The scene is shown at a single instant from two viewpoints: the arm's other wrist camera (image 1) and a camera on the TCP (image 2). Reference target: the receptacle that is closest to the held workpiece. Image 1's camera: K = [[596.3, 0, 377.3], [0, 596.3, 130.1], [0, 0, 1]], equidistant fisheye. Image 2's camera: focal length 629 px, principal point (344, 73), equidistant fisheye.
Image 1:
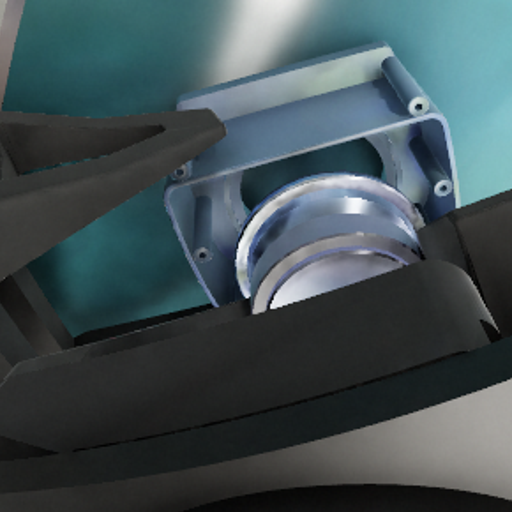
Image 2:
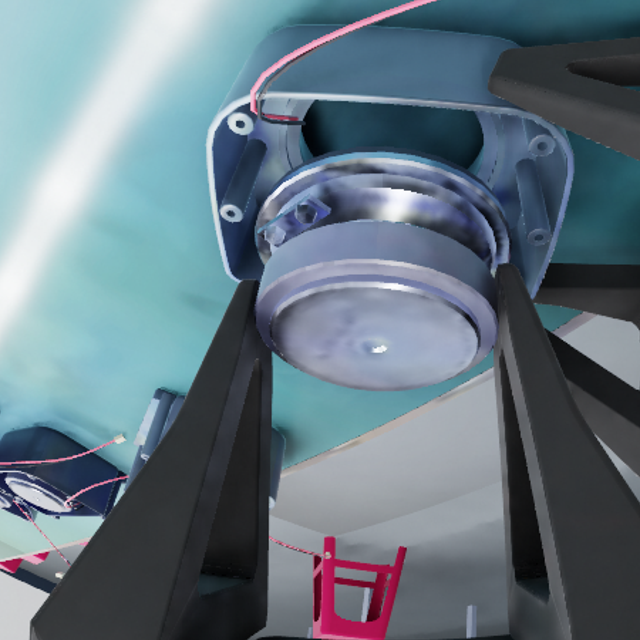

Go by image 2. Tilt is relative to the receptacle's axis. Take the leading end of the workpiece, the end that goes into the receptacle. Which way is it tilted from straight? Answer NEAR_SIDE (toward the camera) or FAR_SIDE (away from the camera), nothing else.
NEAR_SIDE
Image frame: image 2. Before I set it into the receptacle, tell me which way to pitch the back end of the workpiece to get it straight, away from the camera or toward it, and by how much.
Toward the camera by 5°
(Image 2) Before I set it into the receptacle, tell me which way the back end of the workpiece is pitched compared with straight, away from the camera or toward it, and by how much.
Away from the camera by 5°
